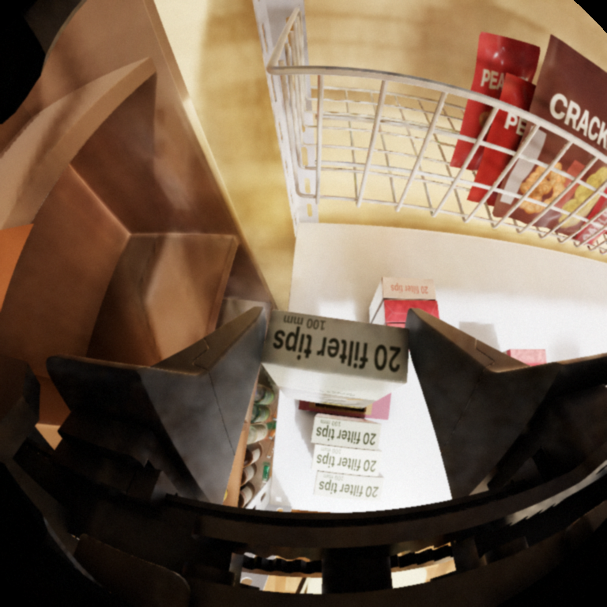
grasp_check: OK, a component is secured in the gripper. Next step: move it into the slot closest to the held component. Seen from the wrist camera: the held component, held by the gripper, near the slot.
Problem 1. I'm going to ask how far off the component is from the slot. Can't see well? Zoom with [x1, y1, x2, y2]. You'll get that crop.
[240, 290, 390, 440]
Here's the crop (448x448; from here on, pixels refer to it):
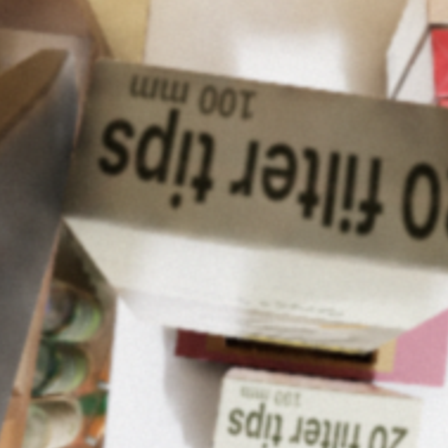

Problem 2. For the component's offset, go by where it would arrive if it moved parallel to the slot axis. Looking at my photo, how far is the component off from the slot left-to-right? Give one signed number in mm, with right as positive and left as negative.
-17.5 mm

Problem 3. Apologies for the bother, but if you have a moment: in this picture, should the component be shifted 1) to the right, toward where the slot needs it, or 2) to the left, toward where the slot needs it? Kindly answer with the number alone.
1

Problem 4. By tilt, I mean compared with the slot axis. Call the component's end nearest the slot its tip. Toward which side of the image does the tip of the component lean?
Left

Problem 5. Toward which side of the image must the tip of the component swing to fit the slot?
Right

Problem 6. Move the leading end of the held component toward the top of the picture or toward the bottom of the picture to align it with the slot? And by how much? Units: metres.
Down, 0.0045 m

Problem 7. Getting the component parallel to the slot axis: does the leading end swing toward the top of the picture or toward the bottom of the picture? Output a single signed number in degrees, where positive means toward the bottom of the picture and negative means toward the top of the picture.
-5

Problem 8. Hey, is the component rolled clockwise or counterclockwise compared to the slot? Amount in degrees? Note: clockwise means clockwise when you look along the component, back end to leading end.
Clockwise, 1°

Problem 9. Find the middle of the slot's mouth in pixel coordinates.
(304, 323)

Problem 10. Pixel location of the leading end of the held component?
(258, 294)

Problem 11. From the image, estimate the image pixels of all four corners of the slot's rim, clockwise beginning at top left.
(232, 282), (384, 300), (376, 364), (222, 345)

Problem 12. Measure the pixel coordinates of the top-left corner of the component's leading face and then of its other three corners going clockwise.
(152, 231), (378, 264), (367, 355), (134, 320)

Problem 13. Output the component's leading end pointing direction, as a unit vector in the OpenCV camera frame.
[0.03, 0.45, 0.89]

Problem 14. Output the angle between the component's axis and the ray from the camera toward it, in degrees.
10°

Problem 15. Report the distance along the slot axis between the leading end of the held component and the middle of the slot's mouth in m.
Unclear from nearly end-on: roughly 0.1010 to 0.1330 m. A look from the side would help.

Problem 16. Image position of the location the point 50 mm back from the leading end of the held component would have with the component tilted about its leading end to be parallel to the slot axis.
(259, 276)

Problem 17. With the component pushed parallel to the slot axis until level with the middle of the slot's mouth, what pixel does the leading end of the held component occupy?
(256, 313)

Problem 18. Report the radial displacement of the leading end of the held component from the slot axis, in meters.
0.0181 m
